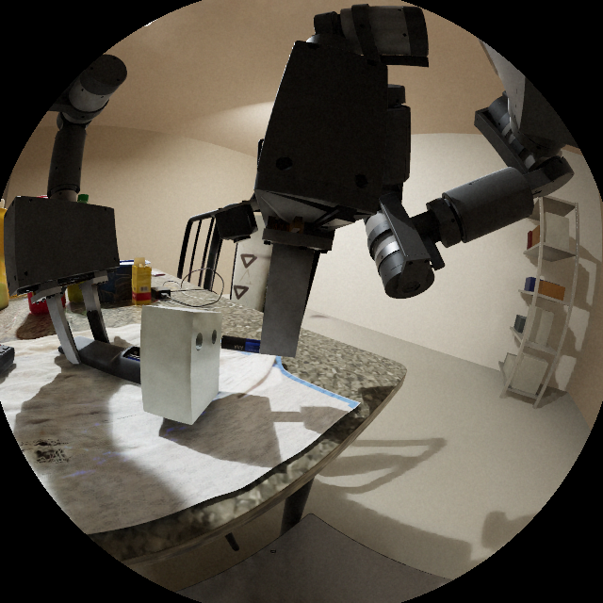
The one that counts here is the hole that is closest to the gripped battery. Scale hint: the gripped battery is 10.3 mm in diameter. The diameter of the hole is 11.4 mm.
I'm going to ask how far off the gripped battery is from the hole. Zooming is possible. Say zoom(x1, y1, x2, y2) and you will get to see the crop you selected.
zoom(180, 280, 280, 380)
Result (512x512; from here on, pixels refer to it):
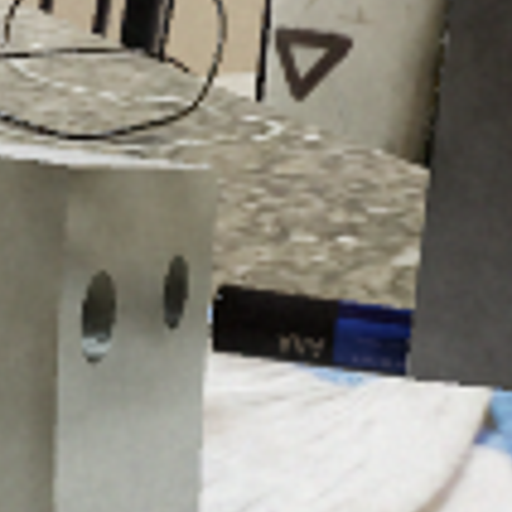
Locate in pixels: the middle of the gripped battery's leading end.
(214, 317)
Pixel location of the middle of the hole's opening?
(175, 292)
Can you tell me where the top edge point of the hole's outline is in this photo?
(180, 253)
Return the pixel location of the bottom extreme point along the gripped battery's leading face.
(209, 352)
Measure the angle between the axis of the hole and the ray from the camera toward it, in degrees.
72°
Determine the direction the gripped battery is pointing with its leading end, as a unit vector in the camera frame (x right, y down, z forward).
[-0.97, -0.14, -0.18]
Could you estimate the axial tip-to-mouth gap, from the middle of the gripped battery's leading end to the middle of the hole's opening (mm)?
6.9 mm
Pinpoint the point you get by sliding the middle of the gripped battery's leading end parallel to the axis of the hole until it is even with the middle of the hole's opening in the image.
(169, 310)
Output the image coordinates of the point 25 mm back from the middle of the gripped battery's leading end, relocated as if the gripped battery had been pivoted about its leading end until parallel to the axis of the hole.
(383, 337)
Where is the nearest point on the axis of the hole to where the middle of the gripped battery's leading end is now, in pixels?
(220, 298)
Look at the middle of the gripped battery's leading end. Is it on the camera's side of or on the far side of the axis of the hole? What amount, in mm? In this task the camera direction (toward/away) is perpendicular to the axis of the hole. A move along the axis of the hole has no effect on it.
Can't tell exactly from this view: probably between 9.0 mm to the camera's side and 2.0 mm to the far side. I'd look again from closer, or from another side.
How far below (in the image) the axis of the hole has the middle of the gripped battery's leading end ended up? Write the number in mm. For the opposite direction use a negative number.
+2.8
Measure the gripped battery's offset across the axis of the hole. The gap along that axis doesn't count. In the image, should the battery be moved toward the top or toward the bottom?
Top
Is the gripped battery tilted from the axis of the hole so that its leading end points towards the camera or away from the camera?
Towards
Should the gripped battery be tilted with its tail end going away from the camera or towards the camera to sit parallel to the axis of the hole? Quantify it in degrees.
Towards, 7°
